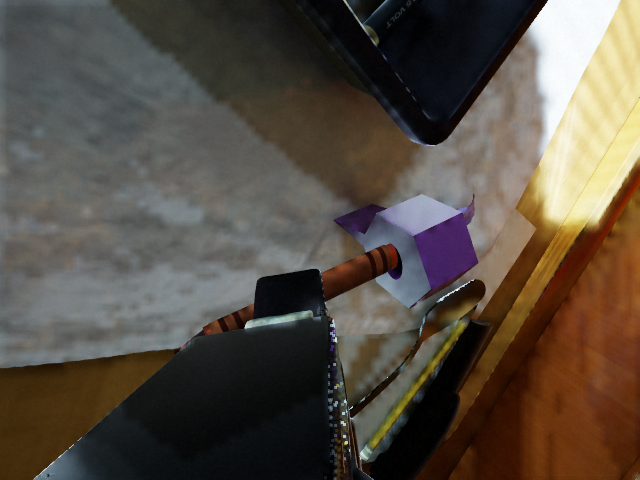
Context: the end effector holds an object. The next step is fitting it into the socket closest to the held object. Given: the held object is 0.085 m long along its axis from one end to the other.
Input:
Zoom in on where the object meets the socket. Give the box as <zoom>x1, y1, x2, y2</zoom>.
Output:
<zoom>290, 170, 470, 350</zoom>
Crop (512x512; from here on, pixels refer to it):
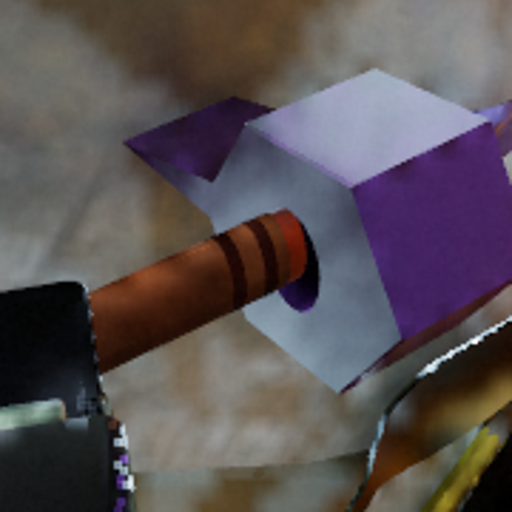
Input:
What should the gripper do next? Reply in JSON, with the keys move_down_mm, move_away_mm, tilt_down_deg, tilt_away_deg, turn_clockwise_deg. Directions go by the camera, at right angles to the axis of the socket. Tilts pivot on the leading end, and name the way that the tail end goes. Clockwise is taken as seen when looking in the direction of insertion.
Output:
{"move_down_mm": 2.5, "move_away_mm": 11.9, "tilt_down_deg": 1, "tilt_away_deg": -7, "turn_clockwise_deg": 0}
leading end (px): (293,242)
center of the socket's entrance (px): (291,262)
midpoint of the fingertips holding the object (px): (16,370)
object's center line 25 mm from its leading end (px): (134,316)
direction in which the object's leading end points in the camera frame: [0.89, -0.37, 0.28]
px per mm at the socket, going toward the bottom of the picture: 6.7
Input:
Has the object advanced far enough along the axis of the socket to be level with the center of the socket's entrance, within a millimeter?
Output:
no
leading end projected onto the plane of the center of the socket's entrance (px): (325,226)
